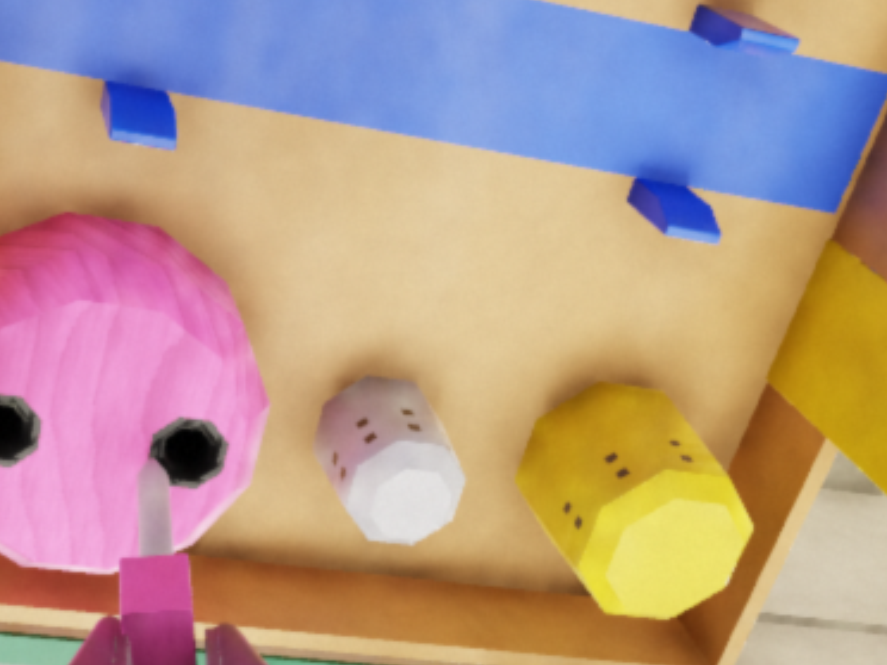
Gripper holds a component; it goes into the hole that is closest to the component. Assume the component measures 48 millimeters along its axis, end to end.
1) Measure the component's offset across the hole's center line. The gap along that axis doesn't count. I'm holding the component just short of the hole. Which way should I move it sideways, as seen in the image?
Right.
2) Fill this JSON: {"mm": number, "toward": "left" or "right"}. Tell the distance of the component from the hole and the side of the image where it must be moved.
{"mm": 4.8, "toward": "right"}
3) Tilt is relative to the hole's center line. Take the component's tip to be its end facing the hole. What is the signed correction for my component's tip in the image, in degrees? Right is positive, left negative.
-5°
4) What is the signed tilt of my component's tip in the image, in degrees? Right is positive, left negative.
5°
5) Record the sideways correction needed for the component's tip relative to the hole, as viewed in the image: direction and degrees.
Left, 5°
